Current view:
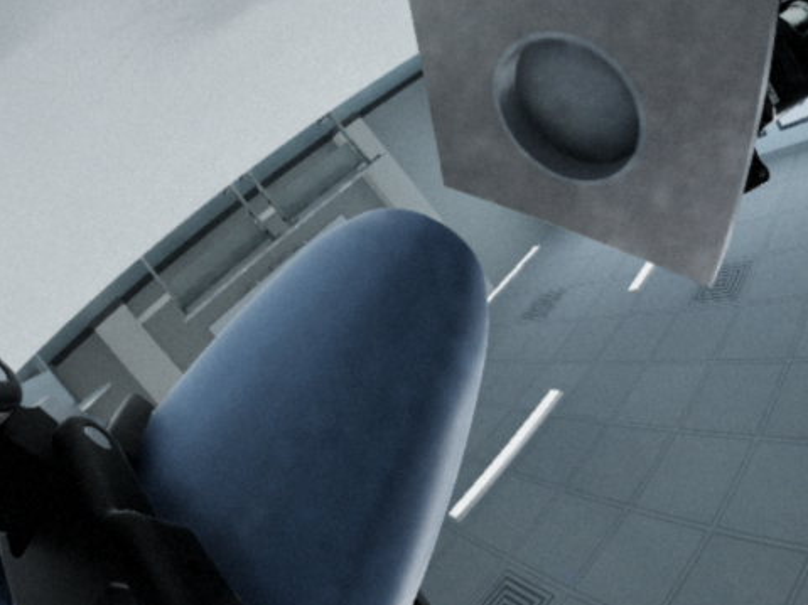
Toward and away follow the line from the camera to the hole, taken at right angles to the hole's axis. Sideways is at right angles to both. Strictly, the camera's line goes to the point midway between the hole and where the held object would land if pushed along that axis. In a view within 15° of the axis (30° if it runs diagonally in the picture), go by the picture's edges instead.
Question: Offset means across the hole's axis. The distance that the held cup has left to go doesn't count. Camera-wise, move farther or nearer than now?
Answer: Nearer

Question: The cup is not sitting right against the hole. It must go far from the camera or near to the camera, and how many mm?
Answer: Near to the camera, by 14.9 mm.

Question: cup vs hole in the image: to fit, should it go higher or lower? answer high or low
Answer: high

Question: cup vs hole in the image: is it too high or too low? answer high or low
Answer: low

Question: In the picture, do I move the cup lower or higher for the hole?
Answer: Move it higher in the picture.

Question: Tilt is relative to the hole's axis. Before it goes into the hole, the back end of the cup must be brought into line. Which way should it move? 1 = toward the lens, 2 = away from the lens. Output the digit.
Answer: 2

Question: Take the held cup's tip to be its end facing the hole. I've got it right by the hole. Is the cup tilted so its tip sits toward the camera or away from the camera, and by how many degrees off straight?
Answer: Tip away from the camera, 12.3°

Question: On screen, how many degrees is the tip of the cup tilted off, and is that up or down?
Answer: 12.9°, up

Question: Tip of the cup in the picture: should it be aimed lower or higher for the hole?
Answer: lower
